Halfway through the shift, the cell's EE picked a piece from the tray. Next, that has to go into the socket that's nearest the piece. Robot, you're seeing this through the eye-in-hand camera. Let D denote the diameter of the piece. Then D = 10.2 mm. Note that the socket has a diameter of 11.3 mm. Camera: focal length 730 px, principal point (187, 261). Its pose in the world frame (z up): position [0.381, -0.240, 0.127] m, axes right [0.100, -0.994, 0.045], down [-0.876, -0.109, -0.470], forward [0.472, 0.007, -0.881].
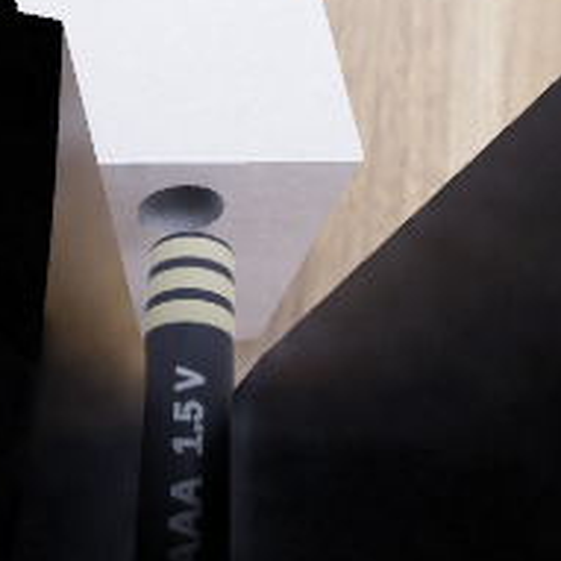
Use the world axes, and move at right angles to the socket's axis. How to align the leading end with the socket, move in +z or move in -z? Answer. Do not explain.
-z
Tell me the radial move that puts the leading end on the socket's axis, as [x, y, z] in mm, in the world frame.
[-0.1, 0.4, -3.2]
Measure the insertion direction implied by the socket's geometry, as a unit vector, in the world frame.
[0.98, 0.21, 0.00]
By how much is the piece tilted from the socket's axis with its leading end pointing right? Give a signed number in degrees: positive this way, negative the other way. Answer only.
7.5
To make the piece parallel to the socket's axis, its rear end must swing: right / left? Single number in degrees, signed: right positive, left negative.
7.5
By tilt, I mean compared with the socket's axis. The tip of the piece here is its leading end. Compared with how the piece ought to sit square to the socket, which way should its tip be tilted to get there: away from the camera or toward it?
Toward it
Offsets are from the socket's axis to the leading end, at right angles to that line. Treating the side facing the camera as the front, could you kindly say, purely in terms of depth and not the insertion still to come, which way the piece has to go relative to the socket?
Toward the back
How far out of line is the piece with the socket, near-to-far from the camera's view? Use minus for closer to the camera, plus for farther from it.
-3 mm
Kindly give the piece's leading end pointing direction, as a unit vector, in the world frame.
[0.99, 0.06, -0.11]
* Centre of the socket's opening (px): (180, 210)
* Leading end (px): (191, 248)
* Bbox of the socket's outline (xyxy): [136, 185, 224, 233]
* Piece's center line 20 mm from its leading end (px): (186, 405)
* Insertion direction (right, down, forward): [-0.11, -0.88, 0.46]
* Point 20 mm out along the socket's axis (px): (198, 357)
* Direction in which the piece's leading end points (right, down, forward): [0.03, -0.83, 0.56]
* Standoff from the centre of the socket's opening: 7 mm
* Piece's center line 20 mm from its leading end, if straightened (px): (212, 412)
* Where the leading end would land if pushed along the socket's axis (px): (185, 196)
